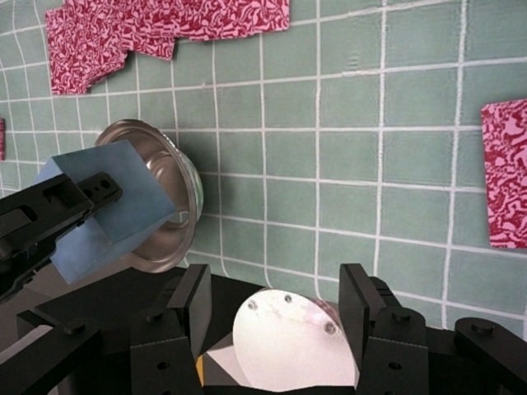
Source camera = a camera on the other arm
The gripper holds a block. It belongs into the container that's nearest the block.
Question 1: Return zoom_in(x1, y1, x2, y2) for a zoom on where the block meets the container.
zoom_in(0, 60, 280, 340)
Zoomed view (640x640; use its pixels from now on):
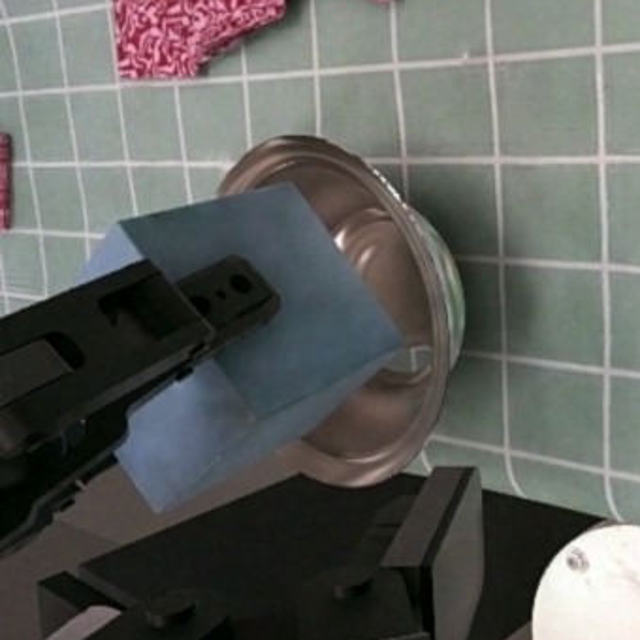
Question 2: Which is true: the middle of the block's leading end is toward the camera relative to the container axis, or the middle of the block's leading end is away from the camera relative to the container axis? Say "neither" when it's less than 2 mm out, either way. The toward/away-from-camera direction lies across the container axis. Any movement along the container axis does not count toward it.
Toward
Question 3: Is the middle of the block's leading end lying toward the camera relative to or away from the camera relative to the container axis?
Toward
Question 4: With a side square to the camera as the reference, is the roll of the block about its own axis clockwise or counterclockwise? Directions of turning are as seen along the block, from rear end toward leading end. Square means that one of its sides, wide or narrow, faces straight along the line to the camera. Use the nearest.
Counterclockwise
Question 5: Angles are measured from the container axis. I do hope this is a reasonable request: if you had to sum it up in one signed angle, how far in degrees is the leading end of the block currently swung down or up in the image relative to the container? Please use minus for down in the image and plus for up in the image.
+6°
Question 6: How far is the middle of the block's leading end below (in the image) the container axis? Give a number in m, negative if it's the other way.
-0.003
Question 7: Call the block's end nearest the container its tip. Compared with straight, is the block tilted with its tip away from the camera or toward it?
It's tilted with its tip away from the camera.
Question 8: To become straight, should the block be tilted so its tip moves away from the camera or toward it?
It should be tilted so its tip moves toward the camera.
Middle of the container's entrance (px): [312, 316]
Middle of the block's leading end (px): [301, 312]
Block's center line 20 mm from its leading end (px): [259, 328]
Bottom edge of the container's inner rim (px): [356, 483]
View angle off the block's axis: 48°
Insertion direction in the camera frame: [0.53, -0.19, 0.83]
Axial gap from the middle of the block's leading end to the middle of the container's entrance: 0.011 m
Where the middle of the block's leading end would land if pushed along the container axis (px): [325, 306]
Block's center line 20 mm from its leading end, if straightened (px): [255, 322]
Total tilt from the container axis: 7°
